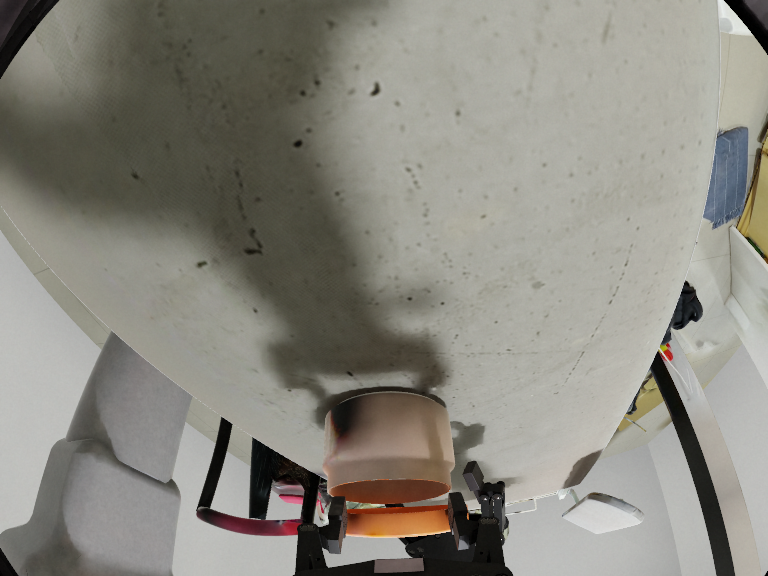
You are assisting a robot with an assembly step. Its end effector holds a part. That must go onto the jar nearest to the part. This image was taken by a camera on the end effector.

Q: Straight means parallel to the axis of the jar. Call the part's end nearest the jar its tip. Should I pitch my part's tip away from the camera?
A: Yes.
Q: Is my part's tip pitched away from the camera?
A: No.
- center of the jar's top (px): (389, 493)
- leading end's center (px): (398, 509)
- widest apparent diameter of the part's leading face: 138 px
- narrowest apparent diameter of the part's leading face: 7 px
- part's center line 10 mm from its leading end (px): (399, 524)
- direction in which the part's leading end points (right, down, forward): [-0.03, -0.84, 0.55]
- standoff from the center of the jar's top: 12 mm
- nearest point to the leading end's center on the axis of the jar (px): (390, 510)
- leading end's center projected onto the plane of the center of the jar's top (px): (398, 493)
